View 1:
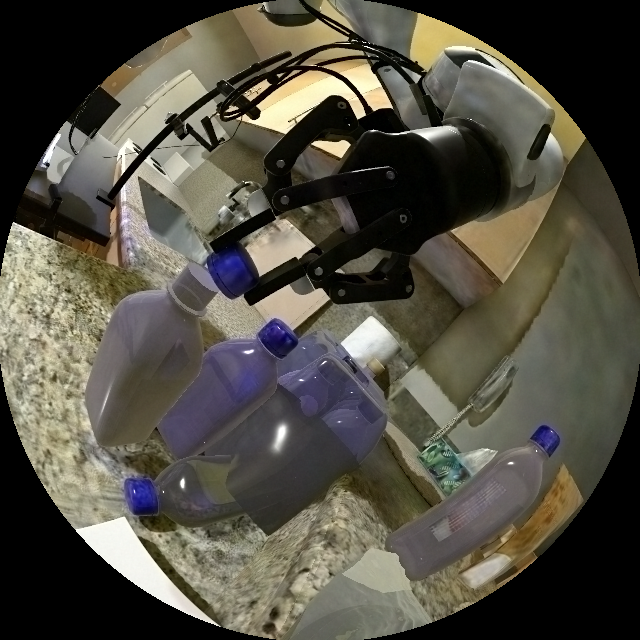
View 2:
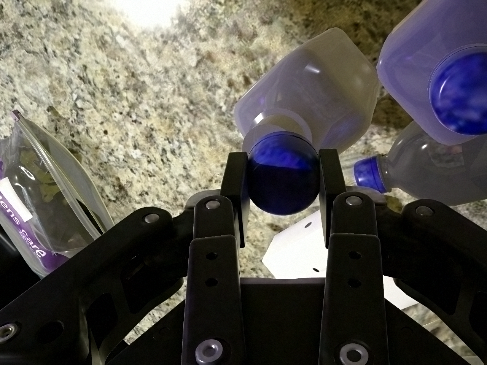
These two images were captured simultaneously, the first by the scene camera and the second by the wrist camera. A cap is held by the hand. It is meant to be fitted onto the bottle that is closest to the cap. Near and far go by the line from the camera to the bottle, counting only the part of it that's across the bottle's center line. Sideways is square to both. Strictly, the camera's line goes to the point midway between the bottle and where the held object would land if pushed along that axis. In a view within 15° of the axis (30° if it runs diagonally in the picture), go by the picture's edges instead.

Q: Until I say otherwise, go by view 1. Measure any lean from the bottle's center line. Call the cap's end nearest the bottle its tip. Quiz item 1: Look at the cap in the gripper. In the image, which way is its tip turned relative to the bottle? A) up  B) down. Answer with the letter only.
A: A
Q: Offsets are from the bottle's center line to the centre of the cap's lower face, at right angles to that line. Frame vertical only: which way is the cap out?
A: Toward the bottom
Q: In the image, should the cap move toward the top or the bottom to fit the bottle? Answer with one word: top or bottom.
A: top
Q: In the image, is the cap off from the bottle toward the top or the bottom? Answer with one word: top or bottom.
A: bottom
